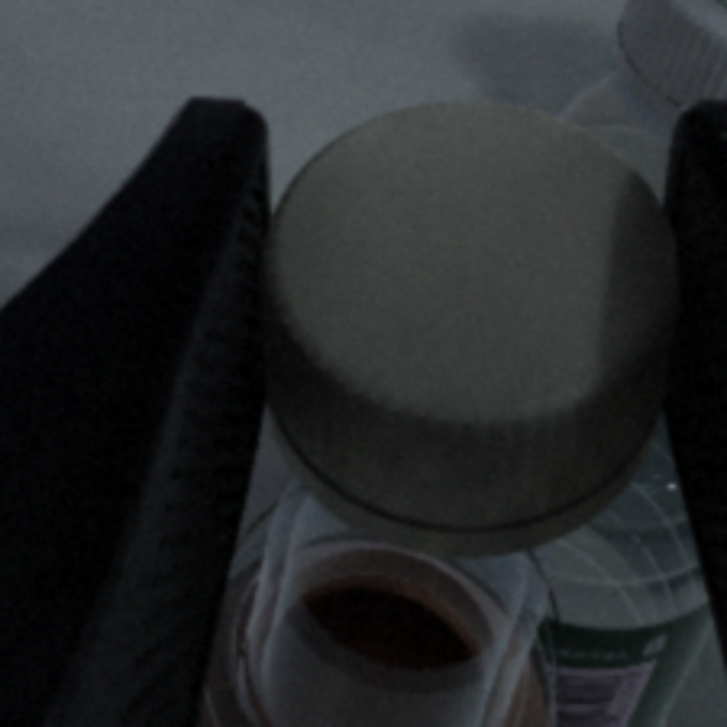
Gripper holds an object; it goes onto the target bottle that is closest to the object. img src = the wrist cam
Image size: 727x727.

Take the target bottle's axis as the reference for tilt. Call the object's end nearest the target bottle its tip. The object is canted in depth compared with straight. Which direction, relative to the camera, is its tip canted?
Away from the camera

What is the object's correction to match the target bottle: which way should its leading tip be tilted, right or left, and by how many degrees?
Left, 8 degrees
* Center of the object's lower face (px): x=465, y=371
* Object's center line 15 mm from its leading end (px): x=472, y=247
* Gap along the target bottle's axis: 23.9 mm
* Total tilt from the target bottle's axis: 10 degrees
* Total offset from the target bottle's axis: 0.3 mm
